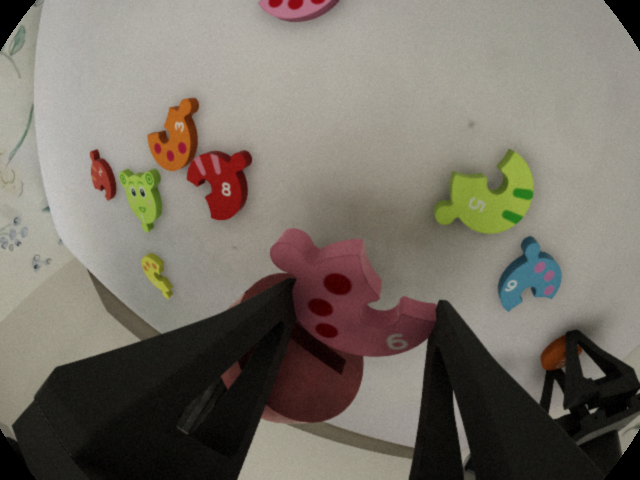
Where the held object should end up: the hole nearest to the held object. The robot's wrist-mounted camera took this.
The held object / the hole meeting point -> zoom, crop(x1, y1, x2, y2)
crop(170, 230, 420, 480)
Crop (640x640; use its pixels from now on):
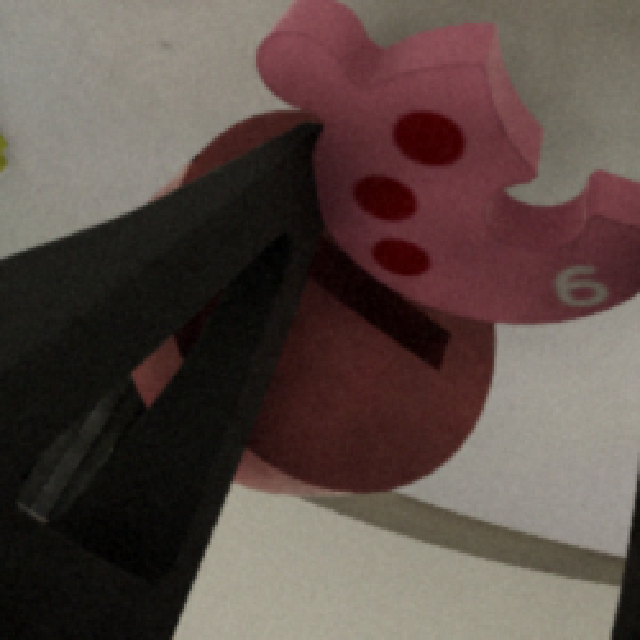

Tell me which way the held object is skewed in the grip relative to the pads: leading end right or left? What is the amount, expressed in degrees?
left, 42.9 degrees

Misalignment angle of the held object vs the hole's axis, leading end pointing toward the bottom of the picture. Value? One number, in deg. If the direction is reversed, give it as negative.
-0.6

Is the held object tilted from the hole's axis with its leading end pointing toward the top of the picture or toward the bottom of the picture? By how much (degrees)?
up, 0.6 degrees

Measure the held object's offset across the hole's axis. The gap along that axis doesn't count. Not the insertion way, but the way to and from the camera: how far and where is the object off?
5.8 mm too close to the camera

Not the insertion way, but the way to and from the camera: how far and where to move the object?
5.8 mm farther from the camera

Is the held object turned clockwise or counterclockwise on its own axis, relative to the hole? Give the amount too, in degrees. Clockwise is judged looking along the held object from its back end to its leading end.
counterclockwise, 2.1 degrees

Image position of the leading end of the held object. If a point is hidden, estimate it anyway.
[380, 256]

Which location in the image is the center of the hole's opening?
[358, 288]

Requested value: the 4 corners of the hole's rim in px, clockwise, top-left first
[271, 193], [450, 333], [439, 371], [249, 230]

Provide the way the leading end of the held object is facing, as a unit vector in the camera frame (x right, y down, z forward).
[-0.63, 0.53, 0.56]

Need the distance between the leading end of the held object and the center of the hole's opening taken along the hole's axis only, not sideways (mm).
14.3 mm

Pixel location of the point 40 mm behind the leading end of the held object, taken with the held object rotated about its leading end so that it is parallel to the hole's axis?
[592, 143]

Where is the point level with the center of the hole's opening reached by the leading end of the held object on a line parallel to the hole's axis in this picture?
[326, 282]
